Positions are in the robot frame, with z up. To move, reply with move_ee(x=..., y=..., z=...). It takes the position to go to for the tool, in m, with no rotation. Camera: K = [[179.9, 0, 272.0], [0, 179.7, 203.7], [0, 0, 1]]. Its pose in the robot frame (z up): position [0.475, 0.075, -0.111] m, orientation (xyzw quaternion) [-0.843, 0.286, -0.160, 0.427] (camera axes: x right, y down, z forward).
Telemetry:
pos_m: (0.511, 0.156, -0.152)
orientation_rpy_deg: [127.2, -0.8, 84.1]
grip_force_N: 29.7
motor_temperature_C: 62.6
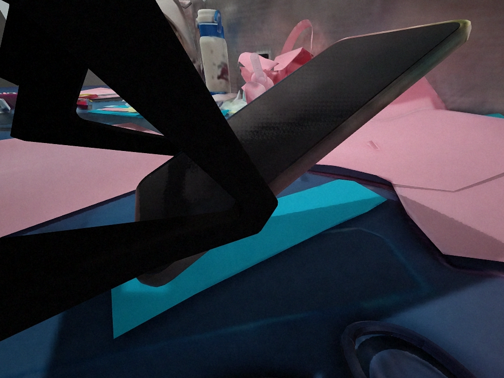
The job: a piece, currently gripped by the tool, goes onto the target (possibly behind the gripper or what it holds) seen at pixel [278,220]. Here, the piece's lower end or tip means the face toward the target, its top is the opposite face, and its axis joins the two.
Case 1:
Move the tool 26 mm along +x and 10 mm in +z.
move_ee(x=0.537, y=0.156, z=-0.142)
